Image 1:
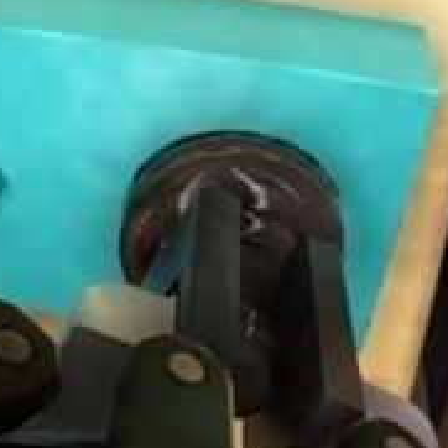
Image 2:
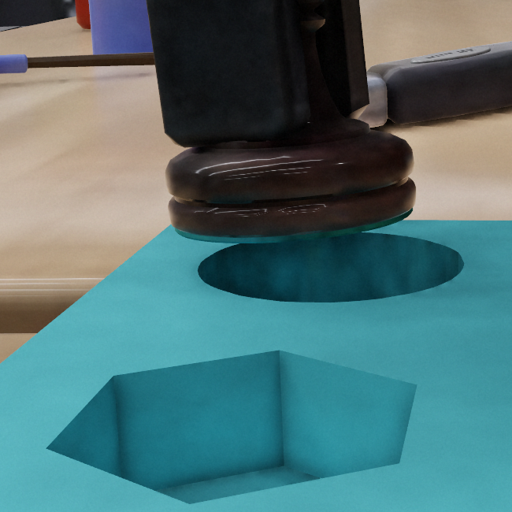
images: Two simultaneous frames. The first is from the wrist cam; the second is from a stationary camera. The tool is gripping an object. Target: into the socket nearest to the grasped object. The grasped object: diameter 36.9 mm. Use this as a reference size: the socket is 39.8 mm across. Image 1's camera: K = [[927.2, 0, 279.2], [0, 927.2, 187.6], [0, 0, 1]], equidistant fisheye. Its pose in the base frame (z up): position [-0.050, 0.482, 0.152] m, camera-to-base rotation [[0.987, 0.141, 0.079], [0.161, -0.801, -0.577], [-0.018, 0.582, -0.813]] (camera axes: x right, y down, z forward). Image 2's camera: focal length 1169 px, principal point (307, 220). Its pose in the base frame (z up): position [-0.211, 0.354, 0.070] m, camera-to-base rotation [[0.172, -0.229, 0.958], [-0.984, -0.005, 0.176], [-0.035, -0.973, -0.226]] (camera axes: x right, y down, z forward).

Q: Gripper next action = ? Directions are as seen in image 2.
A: Swing the object's back end 3 degrees to the right and 3 degrees toward the viewer, pivoting on its leading end. Move the object 0.0051 m to the right. Then guide it straight in.
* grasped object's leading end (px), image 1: (232, 226)
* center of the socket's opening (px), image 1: (232, 225)
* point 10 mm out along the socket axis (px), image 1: (229, 262)
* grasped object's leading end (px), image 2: (294, 219)
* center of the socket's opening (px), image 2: (329, 263)
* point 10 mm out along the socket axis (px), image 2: (327, 198)
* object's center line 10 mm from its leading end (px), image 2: (288, 152)
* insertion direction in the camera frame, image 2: [0.04, 0.97, 0.23]
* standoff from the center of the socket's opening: 0.0068 m
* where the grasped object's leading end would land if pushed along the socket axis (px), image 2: (295, 263)
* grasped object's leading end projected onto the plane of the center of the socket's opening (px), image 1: (235, 202)
